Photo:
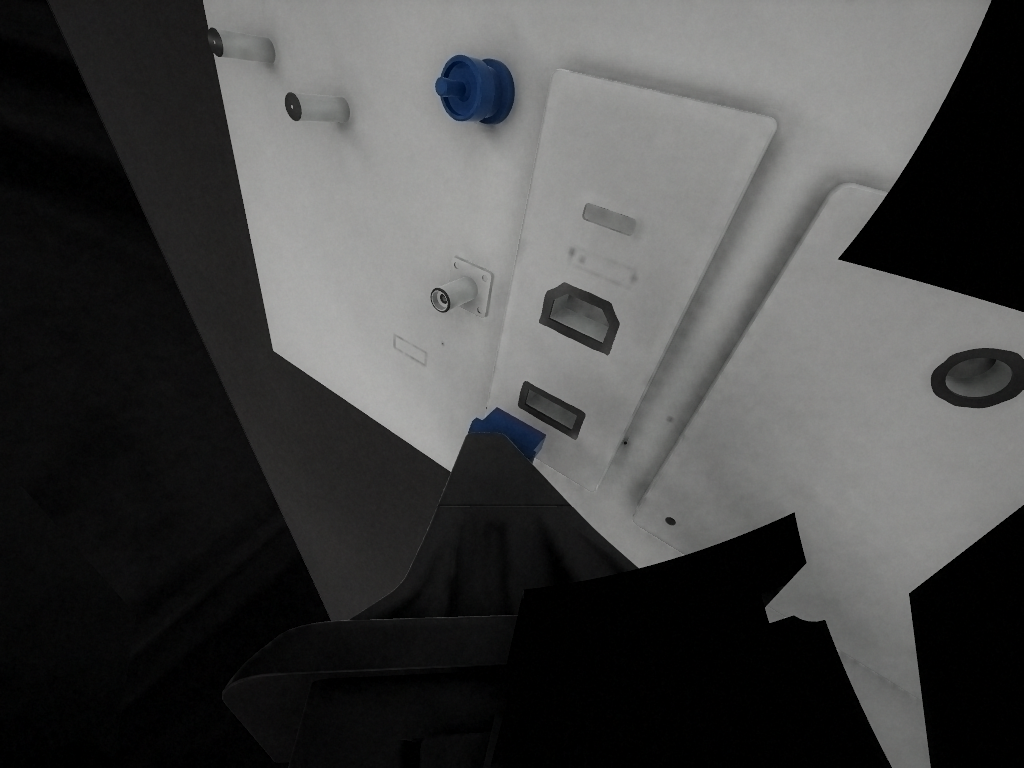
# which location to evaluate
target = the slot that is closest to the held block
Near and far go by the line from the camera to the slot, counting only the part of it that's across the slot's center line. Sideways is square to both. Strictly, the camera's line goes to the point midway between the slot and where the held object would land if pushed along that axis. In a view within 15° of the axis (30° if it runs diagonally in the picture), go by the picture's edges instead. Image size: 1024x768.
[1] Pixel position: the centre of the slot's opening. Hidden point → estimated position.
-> (549, 409)

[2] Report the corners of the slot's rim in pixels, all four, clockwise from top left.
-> (528, 388), (577, 415), (571, 431), (524, 404)

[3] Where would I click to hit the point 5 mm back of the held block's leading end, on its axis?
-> (510, 436)

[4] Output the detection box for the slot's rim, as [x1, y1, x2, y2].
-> [524, 388, 577, 431]

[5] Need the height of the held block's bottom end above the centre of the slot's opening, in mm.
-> 16.0 mm

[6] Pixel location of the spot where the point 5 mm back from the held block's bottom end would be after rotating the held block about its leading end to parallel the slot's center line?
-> (510, 436)

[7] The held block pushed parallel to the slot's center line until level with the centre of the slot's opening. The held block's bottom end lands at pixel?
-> (543, 404)

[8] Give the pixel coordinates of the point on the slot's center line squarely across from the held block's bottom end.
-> (525, 434)

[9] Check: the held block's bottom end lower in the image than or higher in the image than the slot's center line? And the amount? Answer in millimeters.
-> higher, 2.9 mm

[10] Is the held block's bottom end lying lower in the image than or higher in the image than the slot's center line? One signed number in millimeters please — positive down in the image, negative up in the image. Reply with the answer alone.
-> -2.9

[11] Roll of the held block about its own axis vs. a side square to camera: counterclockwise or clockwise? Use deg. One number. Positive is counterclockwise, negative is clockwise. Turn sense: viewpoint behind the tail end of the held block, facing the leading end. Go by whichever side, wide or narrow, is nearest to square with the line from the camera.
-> 20

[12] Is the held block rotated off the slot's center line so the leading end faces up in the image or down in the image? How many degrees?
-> up, 2 degrees

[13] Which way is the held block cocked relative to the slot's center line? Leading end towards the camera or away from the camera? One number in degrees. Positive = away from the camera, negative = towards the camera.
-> 0

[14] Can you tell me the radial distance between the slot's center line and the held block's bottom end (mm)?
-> 2.9 mm
